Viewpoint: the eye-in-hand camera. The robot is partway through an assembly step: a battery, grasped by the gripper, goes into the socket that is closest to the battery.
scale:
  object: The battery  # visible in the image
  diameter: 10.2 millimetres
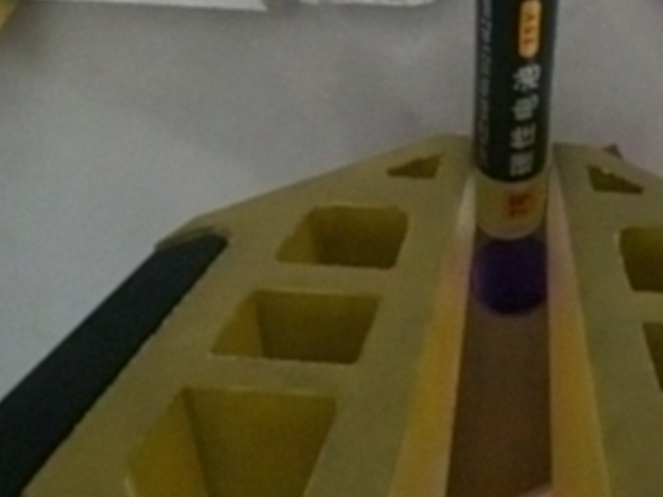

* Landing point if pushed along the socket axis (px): (515, 283)
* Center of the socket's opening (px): (512, 272)
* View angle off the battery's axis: 39 degrees
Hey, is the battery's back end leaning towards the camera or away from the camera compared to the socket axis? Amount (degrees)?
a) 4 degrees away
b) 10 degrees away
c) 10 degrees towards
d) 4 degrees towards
a
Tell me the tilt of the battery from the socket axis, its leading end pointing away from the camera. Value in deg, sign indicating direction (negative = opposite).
-4
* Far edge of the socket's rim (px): (508, 234)
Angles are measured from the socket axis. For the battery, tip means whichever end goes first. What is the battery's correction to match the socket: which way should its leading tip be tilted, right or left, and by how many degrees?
Right, 7 degrees
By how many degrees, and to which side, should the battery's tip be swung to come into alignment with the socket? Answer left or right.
7 degrees, right
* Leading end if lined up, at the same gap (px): (504, 202)
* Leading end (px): (507, 213)
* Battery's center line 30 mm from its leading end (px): (515, 36)
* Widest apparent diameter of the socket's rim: 81 px
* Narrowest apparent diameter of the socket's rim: 77 px
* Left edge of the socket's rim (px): (473, 278)
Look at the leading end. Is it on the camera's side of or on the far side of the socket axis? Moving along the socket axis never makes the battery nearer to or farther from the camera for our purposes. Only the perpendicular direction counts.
Camera's side
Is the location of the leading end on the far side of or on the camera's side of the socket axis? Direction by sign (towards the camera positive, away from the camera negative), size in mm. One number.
2
